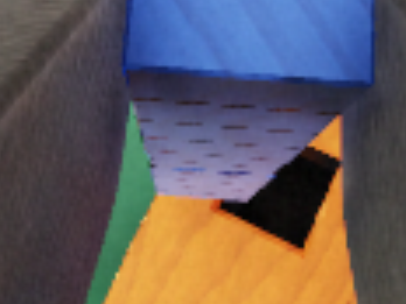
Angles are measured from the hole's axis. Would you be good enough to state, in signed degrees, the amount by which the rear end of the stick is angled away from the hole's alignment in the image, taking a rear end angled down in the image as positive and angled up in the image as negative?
+5°
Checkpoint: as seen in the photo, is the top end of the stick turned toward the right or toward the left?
right
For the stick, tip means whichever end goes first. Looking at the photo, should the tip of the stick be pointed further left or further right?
It should be pointed further right.
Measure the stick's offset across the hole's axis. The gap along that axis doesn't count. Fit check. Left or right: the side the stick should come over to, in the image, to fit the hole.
Right
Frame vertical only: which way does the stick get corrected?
Toward the bottom
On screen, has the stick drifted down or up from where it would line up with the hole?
Up
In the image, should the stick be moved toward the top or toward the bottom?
Bottom
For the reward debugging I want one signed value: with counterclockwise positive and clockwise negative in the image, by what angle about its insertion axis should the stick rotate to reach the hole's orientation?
-22°
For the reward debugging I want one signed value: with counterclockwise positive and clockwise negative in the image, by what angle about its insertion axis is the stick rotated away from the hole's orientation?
22°
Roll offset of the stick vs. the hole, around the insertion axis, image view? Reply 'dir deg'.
ccw 22
